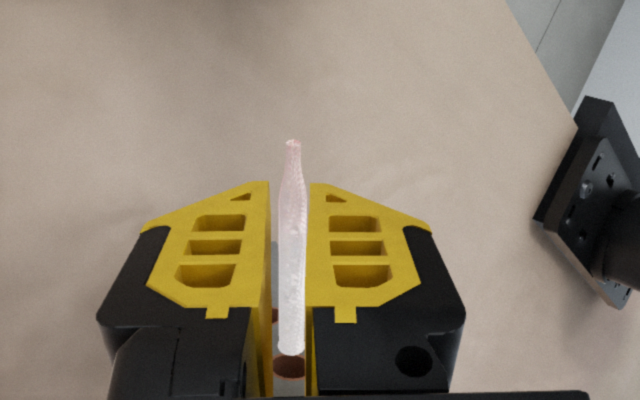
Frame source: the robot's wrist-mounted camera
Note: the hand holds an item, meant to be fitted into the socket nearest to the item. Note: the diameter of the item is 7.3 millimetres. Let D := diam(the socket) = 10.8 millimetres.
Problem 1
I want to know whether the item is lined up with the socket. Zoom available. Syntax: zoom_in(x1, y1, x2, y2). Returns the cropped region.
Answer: zoom_in(180, 200, 380, 400)
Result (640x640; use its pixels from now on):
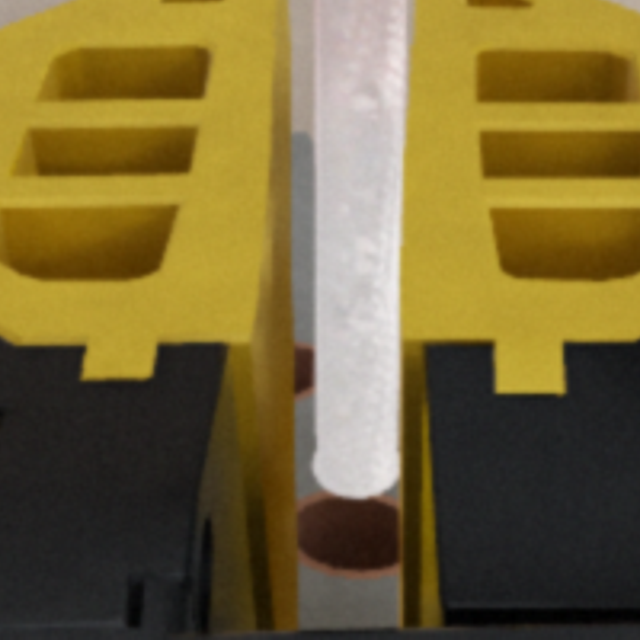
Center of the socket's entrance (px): (354, 532)
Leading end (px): (356, 467)
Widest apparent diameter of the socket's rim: 130 px
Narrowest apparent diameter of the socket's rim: 74 px
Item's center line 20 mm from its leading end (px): (358, 282)
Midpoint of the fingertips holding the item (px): (351, 11)
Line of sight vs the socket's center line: 56°
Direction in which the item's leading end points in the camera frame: [-0.03, 0.84, 0.54]
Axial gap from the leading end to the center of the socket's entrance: 5 mm
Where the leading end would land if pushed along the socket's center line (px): (351, 518)
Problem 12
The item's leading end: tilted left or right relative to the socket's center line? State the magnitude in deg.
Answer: 4° right
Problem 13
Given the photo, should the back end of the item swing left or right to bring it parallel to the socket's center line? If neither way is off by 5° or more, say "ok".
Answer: ok
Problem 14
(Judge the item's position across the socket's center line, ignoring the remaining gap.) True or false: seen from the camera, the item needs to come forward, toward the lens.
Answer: True
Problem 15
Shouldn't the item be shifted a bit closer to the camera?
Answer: Yes
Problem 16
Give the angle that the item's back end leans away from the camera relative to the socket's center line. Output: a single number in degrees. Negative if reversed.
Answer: -11
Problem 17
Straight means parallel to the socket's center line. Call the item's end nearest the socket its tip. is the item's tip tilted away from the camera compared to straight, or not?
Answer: yes
